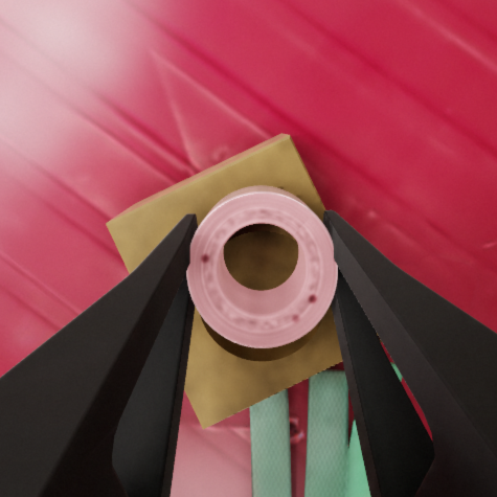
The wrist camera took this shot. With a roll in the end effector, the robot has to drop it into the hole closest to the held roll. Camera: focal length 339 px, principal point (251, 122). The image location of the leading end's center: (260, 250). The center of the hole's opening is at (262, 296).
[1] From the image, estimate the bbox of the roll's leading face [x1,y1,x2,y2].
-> [196, 185, 325, 318]

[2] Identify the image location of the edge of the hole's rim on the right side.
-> (326, 290)

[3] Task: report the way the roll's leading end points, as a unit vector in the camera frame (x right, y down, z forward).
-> [0.01, 0.08, 1.00]

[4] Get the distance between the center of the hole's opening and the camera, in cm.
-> 12.5 cm

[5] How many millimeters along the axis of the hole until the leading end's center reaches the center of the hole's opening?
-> 2.9 mm

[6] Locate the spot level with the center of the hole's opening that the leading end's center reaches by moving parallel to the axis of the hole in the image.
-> (260, 247)

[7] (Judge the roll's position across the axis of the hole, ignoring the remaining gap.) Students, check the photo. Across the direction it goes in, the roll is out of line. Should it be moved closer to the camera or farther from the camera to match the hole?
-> Farther

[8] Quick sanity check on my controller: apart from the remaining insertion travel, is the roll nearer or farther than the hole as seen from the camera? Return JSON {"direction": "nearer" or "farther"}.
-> {"direction": "nearer"}
